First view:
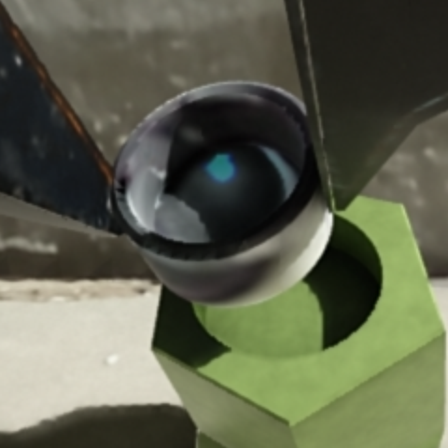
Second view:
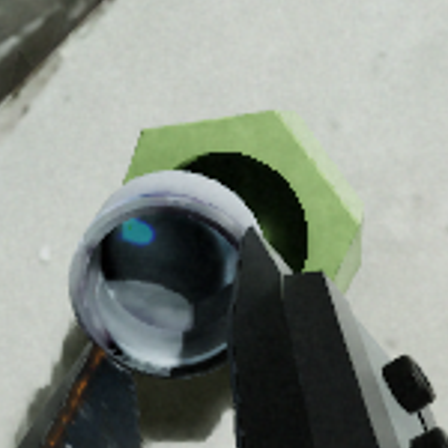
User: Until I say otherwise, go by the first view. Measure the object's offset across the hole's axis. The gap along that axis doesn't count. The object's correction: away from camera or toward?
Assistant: Toward the camera.

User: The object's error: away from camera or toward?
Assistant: Away from the camera.

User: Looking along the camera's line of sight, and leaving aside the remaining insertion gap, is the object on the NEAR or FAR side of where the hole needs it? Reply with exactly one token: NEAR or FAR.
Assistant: FAR

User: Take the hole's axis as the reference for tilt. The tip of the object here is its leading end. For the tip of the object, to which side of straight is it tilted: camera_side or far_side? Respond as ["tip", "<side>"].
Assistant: ["tip", "far_side"]

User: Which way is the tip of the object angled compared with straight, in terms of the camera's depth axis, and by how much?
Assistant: Away from the camera, 13.5°

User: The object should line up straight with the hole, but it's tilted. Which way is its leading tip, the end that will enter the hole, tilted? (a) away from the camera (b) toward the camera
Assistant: a

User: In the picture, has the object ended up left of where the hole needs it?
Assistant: Yes

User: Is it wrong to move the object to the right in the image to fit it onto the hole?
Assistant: No

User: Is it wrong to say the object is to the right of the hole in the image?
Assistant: Yes
